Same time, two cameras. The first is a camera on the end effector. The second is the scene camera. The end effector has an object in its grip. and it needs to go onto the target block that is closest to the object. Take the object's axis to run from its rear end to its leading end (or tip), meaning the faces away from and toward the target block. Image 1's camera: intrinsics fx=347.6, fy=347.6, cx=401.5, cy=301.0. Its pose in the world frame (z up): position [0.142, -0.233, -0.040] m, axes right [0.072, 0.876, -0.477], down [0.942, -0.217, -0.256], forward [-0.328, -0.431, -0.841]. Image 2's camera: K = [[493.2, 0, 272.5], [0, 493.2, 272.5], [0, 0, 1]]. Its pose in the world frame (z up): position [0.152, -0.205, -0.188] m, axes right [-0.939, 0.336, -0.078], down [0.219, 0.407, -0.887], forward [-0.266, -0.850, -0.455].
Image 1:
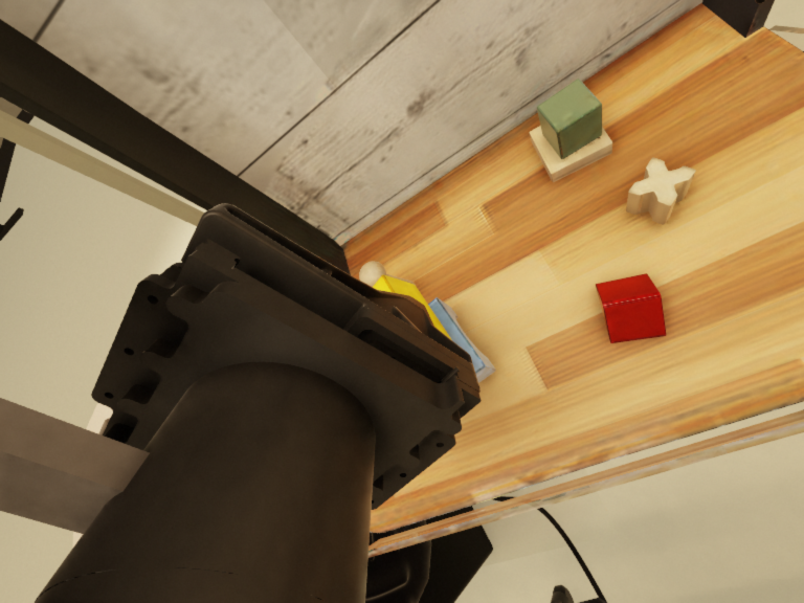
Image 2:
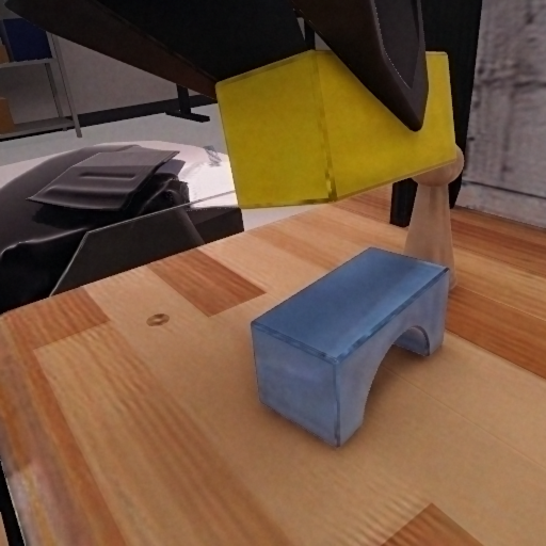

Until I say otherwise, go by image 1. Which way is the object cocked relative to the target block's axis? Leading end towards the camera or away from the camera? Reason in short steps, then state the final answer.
Leading end at (422, 334)
10 mm back along its center line: (411, 332)
If it were straight, that would be at (415, 331)
The difference has a component of 3.0 px away from the camera
At about 1.51 px/mm, that's 3.0 / 1.51 = 2.0 mm
Its rear end leans asin(2.0 / 10) = 12° that way, so its leading end points towards the camera
=> towards
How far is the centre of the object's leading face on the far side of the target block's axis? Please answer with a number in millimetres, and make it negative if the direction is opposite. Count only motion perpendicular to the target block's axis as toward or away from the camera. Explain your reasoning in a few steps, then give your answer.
Image 1: leading end at (422, 334), target block at (442, 342)
Image 2: leading end at (356, 184), target block at (356, 292)
Let g be the gap along the axis, d the offset away from image 1's camera, and s the offset downward in image 1
s ≈ 0.0 mm
In image 1 it looks 12.8 mm out along the axis: 0.41 g + 0.91 d = 12.8
In image 2 it looks 28.2 mm out along the axis: 0.87 g + 0.5 d + 0.02 s = 28.2
Solving: g = 32.8 mm, d = -0.7 mm
=> -0.7
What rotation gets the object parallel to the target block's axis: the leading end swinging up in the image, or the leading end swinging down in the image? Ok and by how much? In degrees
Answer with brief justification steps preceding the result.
Leading end at (422, 334)
10 mm back along its center line: (411, 332)
If it were straight, that would be at (415, 331)
The difference has a component of 2.4 px down in the image
At about 1.72 px/mm, that's 2.4 / 1.72 = 1.4 mm
Its rear end leans asin(1.4 / 10) = 8° that way, so its leading end points up in the image
=> down, 8 degrees
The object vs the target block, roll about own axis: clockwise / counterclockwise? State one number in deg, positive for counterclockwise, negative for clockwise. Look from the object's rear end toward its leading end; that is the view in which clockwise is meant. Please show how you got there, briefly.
Across its leading end, its midline runs from (408, 349) to (438, 317)
Matched to the target block, that would run from (407, 349) to (438, 318)
So it's rolled about 2° counterclockwise
=> 2
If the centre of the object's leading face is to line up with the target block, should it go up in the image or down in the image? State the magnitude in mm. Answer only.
0.0 mm
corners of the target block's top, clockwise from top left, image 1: (405, 321), (436, 296), (486, 366), (449, 393)
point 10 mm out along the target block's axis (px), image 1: (436, 340)
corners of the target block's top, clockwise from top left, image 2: (246, 321), (370, 244), (453, 266), (337, 363)
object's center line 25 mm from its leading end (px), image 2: (343, 84)
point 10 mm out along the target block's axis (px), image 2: (356, 261)
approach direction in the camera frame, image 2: [0.08, 0.89, 0.46]
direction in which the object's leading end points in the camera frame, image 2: [0.18, 0.95, 0.24]
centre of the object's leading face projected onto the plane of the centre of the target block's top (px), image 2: (356, 292)
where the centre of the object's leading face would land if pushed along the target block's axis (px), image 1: (443, 342)
